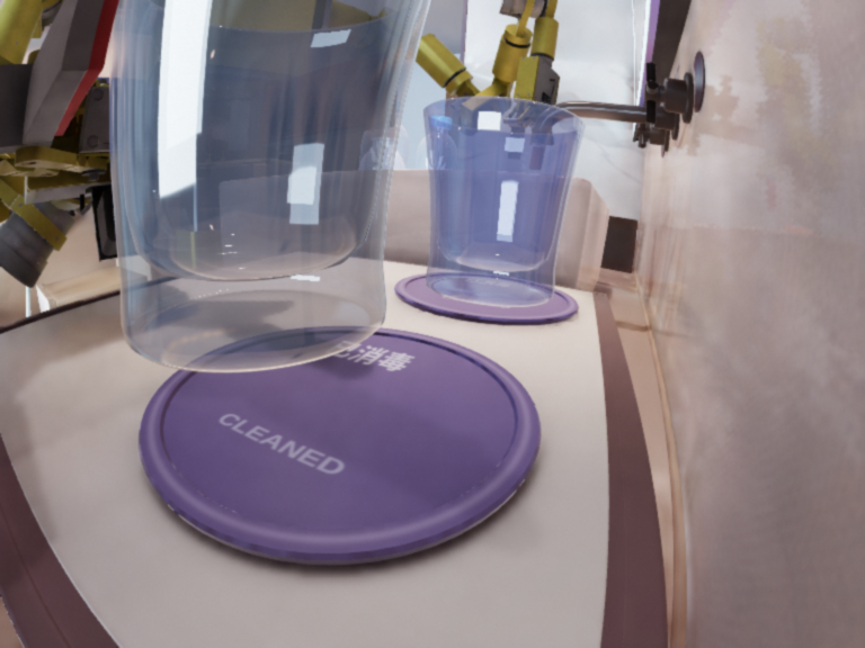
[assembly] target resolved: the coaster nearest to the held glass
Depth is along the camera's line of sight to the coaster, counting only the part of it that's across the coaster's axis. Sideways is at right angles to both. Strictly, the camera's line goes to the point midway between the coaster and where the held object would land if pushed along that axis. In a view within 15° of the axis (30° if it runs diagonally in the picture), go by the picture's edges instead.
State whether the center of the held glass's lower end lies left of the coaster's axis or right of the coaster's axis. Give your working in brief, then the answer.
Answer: Lower end at (254, 318), coaster at (337, 394)
Gap along the axis ≈ 14.5 mm
Pushed straight on, it lands at (260, 374)
Its miss has a component of 74.2 px left
Scale that way ≈ 4.18 px/mm
Offset = 74.2 / 4.18 = 17.8 mm
=> left
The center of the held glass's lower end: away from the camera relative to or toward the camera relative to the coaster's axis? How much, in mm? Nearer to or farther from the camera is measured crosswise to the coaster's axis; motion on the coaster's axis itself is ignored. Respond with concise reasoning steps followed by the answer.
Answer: Lower end at (254, 318), coaster at (337, 394)
Gap along the axis ≈ 14.5 mm
Pushed straight on, it lands at (260, 374)
Its miss has a component of 26.4 px away from the camera
Scale that way ≈ 1.97 px/mm
Offset = 26.4 / 1.97 = 13.4 mm
=> away, 13.4 mm
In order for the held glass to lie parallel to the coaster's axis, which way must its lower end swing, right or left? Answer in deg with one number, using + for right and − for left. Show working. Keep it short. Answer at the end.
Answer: Lower end at (254, 318)
50 mm back along its center line: (256, 100)
If it were straight, that would be at (255, 100)
The difference has a component of 1.1 px right
At about 4.42 px/mm, that's 1.1 / 4.42 = 0.2 mm
Its upper end leans asin(0.2 / 50) = 0° that way
=> 0
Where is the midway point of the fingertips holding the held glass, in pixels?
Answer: (299, 37)
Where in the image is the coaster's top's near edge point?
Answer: (391, 555)
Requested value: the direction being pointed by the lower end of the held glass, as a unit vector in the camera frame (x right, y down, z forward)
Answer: [-0.07, 0.95, 0.32]
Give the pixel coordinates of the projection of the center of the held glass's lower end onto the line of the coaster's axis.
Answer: (334, 333)
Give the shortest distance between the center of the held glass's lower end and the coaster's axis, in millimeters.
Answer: 22.3 mm
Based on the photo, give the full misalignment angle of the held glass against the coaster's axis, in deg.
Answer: 0 degrees
